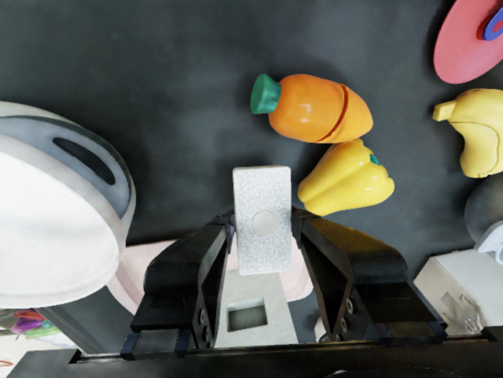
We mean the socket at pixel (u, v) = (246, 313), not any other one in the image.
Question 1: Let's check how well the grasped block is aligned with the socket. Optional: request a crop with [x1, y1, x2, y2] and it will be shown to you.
[160, 100, 410, 350]
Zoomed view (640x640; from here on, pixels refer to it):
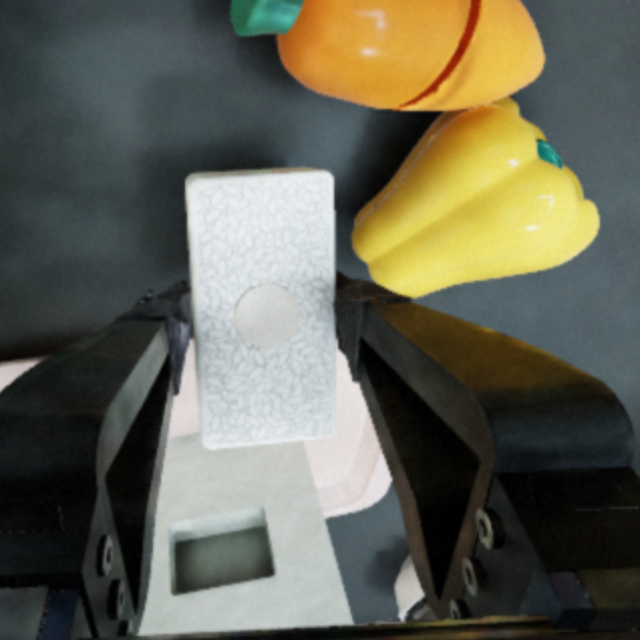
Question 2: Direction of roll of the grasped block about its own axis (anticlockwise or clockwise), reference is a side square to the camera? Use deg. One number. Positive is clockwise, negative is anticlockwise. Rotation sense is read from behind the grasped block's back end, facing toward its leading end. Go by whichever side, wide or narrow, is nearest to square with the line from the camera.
-9
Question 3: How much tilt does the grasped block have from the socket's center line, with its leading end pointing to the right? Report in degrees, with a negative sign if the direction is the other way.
-4
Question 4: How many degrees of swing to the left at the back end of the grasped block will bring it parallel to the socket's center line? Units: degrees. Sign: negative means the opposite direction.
4
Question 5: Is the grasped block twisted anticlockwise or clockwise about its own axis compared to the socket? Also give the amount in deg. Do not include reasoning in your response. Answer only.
0°
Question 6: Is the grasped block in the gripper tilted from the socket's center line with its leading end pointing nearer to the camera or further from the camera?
nearer
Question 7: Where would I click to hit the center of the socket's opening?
[220, 548]
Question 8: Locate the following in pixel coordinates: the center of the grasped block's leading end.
[263, 423]
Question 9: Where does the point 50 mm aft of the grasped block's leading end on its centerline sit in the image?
[256, 250]
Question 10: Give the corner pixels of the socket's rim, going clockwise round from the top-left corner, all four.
[168, 523], [263, 505], [277, 575], [170, 596]
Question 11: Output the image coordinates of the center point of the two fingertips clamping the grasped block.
[256, 287]
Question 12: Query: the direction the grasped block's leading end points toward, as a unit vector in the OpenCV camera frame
[0.05, 0.99, 0.16]
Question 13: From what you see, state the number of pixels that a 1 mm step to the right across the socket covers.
2.8
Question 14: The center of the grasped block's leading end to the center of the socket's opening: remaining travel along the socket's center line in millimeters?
72.5 mm
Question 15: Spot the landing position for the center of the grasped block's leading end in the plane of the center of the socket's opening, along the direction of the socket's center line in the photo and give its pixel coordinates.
[270, 539]
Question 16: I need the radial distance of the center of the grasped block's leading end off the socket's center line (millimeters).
18.8 mm
